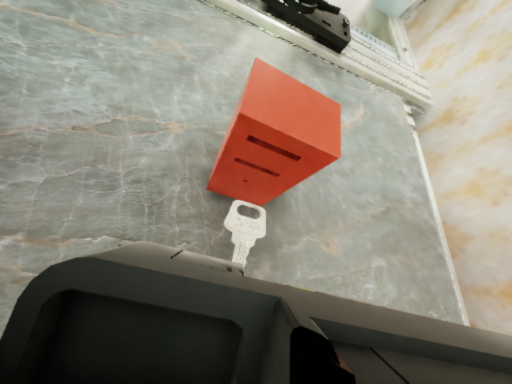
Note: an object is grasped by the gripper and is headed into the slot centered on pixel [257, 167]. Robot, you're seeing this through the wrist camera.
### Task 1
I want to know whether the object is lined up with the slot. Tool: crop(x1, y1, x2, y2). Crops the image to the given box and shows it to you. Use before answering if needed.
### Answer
crop(170, 110, 340, 280)
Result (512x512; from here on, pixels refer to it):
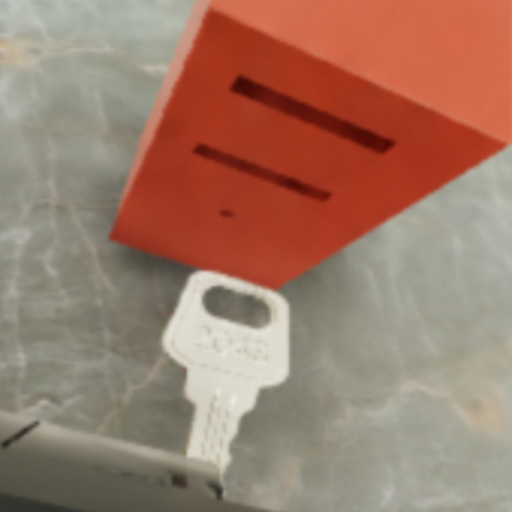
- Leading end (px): (242, 282)
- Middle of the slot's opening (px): (264, 173)
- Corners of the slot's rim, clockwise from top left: (198, 142), (333, 194), (323, 202), (191, 152)
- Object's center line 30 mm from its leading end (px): (209, 438)
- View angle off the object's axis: 70°
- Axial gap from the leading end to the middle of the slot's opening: 17 mm
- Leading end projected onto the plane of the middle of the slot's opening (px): (258, 206)
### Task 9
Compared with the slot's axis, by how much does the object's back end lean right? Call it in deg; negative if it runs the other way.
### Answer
0
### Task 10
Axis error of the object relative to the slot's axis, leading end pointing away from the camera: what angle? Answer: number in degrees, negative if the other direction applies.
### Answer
0
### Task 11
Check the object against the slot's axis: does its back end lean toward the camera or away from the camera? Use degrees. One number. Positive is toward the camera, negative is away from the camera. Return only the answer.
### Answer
0
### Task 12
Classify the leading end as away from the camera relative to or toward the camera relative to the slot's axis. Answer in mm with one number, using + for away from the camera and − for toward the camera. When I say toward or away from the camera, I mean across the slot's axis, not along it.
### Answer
13
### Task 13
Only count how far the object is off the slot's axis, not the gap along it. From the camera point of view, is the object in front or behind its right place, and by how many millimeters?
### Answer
Behind, 13 mm
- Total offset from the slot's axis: 13 mm
